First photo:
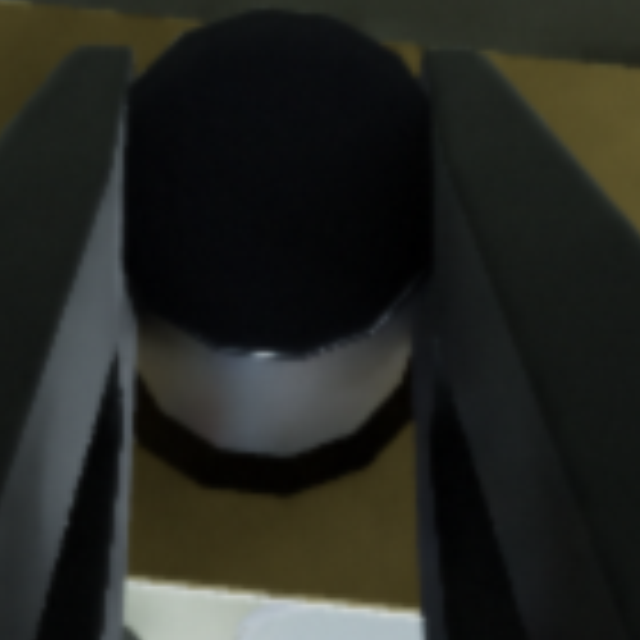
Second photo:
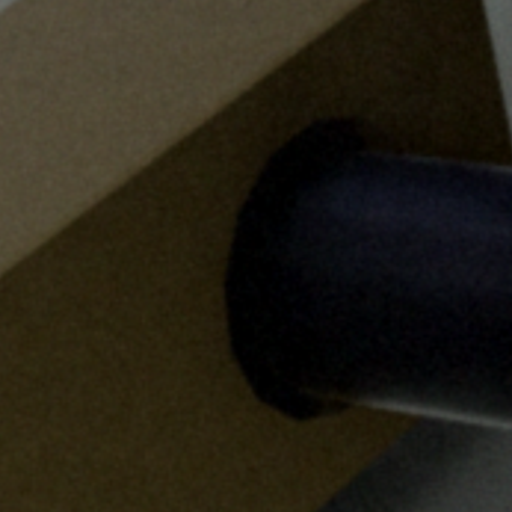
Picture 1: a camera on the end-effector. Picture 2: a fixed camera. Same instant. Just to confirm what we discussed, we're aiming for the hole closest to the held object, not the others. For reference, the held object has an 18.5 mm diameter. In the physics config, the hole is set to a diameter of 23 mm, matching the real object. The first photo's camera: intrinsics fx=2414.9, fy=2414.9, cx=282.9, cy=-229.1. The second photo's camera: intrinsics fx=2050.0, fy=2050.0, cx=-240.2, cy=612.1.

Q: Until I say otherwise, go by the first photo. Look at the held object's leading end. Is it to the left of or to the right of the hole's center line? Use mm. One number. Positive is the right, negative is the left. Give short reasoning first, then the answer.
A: Leading end at [270, 302], hole at [265, 303]
Gap along the axis ≈ 0.3 mm
Pushed straight in, it lands at [270, 302]
Its miss has a component of 4.8 px to the right
Scale that way ≈ 16.24 px/mm
Offset = 4.8 / 16.24 = 0.3 mm
Final answer: 0.3

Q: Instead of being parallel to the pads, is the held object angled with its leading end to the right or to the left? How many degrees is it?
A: 0 degrees

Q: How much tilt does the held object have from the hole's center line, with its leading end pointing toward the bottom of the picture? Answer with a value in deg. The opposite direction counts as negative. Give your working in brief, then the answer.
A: Leading end at [270, 302]
30 mm back along its center line: [274, 225]
If it were straight, that would be at [268, 227]
The difference has a component of 2.1 px toward the top of the picture
At about 20.23 px/mm, that's 2.1 / 20.23 = 0.1 mm
Its back end leans asin(0.1 / 30) = 0° that way
Final answer: 0
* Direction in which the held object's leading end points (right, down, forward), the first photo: [-0.01, 0.33, 0.94]
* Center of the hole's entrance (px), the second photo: [329, 270]
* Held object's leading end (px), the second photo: [330, 273]
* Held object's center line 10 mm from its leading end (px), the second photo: [440, 289]
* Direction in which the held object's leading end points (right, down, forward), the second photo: [-0.57, -0.24, 0.79]
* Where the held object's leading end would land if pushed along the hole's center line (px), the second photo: [327, 273]
